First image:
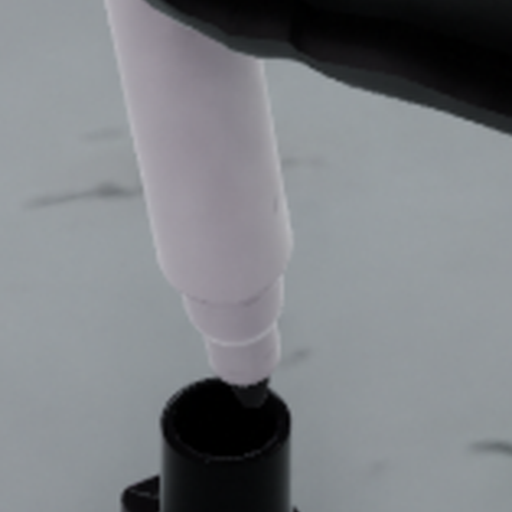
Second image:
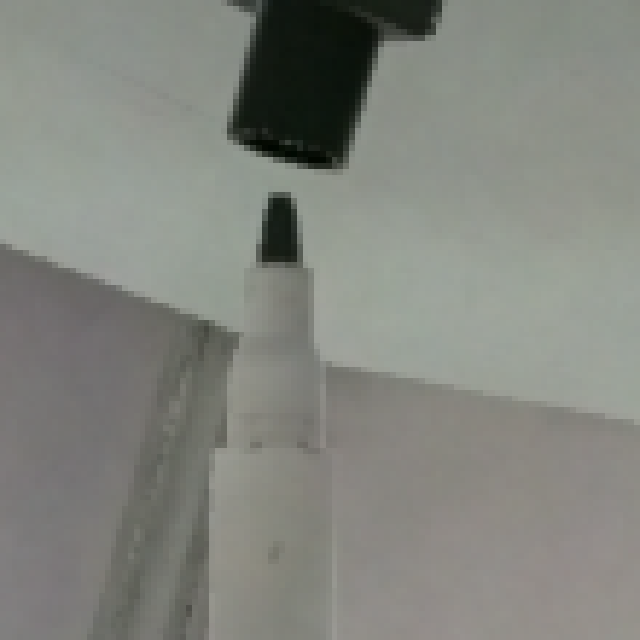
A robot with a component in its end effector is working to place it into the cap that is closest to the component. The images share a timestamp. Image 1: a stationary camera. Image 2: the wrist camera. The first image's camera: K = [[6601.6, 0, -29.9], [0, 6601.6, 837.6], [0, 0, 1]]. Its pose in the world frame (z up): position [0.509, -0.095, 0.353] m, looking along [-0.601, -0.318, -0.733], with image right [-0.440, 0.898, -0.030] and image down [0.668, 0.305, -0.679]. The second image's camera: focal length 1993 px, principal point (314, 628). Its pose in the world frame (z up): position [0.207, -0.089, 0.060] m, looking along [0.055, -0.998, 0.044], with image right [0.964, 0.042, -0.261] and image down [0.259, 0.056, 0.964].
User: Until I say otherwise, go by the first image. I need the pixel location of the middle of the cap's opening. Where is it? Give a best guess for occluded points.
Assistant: (226, 420)

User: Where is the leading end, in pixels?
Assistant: (253, 398)

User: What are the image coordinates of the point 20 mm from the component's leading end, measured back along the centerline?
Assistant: (222, 233)

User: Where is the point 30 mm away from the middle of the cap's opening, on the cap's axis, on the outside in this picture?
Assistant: (225, 94)

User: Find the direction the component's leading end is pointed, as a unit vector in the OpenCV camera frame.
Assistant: [0.14, 0.50, 0.86]

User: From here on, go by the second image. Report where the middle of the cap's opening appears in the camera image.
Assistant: (285, 151)

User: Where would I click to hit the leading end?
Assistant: (280, 193)

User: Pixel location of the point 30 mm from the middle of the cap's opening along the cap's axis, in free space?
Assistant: (178, 551)

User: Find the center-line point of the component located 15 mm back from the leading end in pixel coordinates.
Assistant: (276, 404)

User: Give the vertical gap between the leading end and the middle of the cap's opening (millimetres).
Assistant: 3.4

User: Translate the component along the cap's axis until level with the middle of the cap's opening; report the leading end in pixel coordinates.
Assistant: (292, 147)

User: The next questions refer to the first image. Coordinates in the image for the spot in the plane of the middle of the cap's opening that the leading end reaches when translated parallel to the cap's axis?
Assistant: (253, 434)

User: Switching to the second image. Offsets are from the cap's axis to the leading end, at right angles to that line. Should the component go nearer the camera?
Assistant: No

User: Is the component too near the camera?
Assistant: Yes

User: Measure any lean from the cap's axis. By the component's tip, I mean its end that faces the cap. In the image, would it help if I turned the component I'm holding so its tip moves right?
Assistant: Yes

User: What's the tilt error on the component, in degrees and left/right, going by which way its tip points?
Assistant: 14° left

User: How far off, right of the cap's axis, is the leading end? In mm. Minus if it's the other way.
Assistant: 0.4

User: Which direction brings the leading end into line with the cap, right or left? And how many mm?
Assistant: 0.4 mm left

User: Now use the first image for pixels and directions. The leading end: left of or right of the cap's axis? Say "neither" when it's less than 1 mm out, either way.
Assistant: right

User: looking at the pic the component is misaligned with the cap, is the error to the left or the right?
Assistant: to the right
